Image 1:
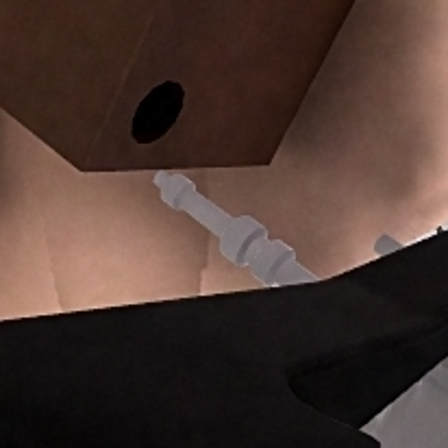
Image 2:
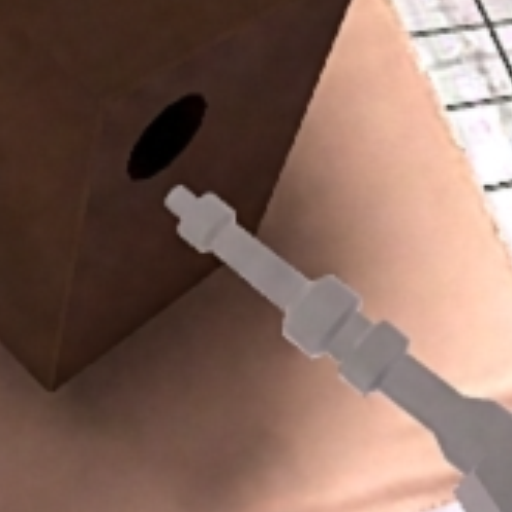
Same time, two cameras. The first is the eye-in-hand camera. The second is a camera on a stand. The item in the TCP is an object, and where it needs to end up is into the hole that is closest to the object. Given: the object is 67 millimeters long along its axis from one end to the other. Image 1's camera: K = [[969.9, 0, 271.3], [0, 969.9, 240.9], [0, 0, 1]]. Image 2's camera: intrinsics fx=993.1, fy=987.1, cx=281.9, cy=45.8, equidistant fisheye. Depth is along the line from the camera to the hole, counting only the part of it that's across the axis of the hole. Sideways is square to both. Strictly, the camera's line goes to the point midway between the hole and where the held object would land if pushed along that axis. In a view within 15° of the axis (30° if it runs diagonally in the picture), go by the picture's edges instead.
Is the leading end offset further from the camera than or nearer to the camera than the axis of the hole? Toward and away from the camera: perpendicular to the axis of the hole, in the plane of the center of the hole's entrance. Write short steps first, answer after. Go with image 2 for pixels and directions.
Image 2: leading end at (173, 195), hole at (167, 137)
Image 1: leading end at (159, 177), hole at (158, 112)
Let g be the gap along the axis, d the offset away from image 2's camera, and s the offset downward in image 2
s ≈ 3.4 mm
In image 2 it looks 3.5 mm out along the axis: 0.92 g + 0.38 d - 0.01 s = 3.5
In image 1 it looks 7.0 mm across the axis (down is positive): -0.84 d + 0.54 s = 7.0
Solving: g = 6.4 mm, d = -6.1 mm
Answer: nearer
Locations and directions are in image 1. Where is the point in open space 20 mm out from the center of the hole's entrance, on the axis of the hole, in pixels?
(263, 190)
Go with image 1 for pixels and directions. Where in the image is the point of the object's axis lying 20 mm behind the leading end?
(266, 257)
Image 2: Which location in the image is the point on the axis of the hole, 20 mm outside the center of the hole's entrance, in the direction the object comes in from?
(334, 278)
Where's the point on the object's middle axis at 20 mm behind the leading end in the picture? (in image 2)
(362, 348)
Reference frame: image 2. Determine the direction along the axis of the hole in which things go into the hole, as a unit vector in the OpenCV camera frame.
[-0.74, -0.57, 0.36]
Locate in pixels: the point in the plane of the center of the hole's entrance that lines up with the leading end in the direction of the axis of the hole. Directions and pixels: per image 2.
(121, 148)
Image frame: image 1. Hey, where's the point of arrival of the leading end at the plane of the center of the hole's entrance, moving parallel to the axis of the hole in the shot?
(127, 152)
